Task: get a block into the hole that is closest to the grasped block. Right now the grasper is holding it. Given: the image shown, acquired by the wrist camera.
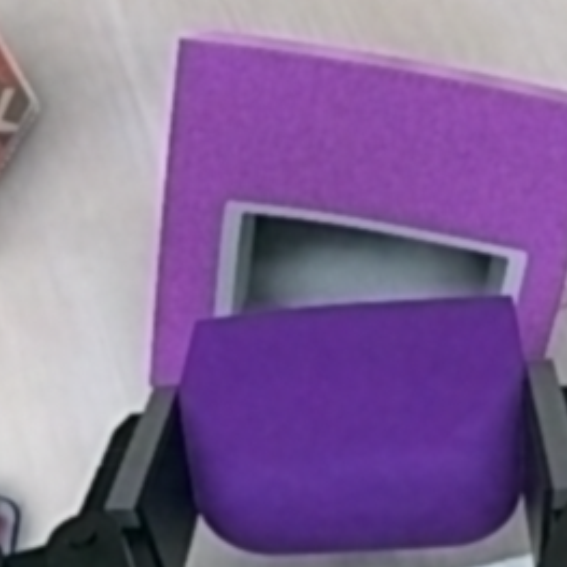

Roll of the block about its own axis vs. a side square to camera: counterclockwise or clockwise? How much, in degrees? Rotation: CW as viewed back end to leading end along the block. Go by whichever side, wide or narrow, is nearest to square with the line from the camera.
Counterclockwise, 7°
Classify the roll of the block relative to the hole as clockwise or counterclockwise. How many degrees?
Counterclockwise, 15°
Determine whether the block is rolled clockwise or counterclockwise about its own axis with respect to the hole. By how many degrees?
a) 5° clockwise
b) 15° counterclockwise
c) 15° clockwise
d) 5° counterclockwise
b
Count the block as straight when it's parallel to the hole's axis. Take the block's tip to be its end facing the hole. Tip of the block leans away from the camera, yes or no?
No
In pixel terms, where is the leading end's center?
[359, 357]
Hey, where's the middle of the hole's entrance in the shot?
[365, 296]
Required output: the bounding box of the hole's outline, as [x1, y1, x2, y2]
[227, 208, 511, 380]
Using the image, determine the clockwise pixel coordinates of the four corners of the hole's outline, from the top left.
[242, 208], [511, 256], [480, 380], [227, 335]
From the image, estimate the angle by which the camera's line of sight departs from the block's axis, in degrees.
45°
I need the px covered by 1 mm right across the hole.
4.1
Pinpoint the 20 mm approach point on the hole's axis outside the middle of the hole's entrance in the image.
[361, 327]
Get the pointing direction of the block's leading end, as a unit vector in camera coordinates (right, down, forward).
[0.07, -0.71, 0.70]
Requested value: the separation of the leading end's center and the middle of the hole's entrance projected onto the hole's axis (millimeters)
36.8 mm
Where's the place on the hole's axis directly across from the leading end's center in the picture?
[358, 359]
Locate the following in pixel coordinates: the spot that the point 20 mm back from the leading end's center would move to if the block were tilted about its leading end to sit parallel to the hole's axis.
[354, 404]
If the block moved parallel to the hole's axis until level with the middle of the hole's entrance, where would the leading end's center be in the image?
[367, 294]
